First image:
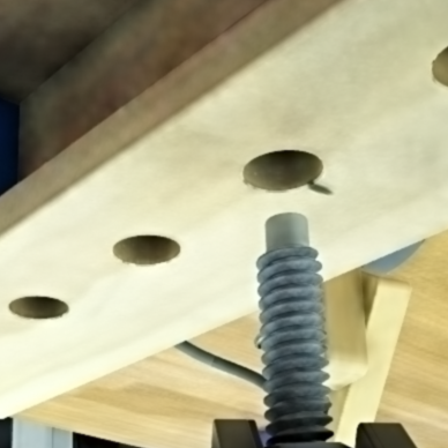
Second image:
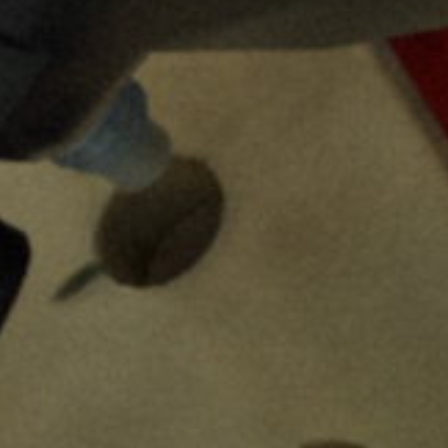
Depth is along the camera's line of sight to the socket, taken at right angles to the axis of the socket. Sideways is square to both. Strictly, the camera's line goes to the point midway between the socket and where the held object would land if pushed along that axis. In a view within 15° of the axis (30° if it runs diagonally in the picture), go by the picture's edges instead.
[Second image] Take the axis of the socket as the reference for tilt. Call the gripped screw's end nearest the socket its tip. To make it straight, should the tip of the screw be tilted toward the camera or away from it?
The tip should be tilted 3° away from the camera.
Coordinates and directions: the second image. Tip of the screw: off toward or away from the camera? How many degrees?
Toward, 3°
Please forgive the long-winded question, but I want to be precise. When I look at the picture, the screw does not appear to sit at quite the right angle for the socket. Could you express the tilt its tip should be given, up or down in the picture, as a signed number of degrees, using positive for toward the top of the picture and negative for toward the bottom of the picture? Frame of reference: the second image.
-2°
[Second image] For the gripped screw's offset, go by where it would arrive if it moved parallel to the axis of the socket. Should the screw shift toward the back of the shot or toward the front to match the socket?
Toward the back
